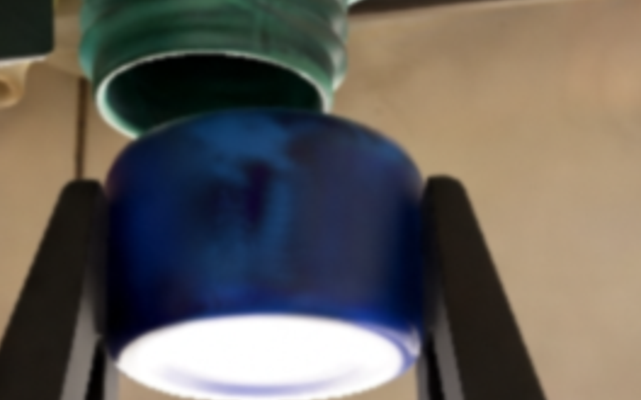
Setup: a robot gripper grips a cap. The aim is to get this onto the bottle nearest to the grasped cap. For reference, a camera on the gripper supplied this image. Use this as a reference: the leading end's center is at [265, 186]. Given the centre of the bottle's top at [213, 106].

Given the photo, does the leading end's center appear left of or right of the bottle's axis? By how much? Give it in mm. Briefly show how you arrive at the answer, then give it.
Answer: Leading end at [265, 186], bottle at [213, 106]
Gap along the axis ≈ 9.9 mm
Pushed straight on, it lands at [266, 105]
Its miss has a component of 52.5 px right
Scale that way ≈ 8.87 px/mm
Offset = 52.5 / 8.87 = 5.9 mm
Answer: 5.9 mm right
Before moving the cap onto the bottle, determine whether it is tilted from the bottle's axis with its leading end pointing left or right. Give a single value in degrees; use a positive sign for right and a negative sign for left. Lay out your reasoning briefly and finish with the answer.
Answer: Leading end at [265, 186]
20 mm back along its center line: [265, 361]
If it were straight, that would be at [265, 365]
The difference has a component of 0.1 px right
At about 9.77 px/mm, that's 0.1 / 9.77 = 0.0 mm
Its rear end leans asin(0.0 / 20) = 0° that way
Answer: 0
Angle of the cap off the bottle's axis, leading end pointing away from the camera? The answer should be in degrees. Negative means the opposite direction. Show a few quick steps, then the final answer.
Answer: If it were straight, the cap would be seen about 68° from end-on
It's seen about 63° from end-on
Its rear end leans 68 - 63 = 5° towards the camera, so its leading end points away from the camera
Answer: 5
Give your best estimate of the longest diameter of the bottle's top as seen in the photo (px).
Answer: 243
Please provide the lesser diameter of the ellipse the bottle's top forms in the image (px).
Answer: 107
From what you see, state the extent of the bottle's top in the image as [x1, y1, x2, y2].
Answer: [90, 47, 333, 154]
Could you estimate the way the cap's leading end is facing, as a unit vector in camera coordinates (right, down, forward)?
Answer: [-0.03, -0.90, 0.44]
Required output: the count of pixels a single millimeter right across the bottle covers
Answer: 8.9
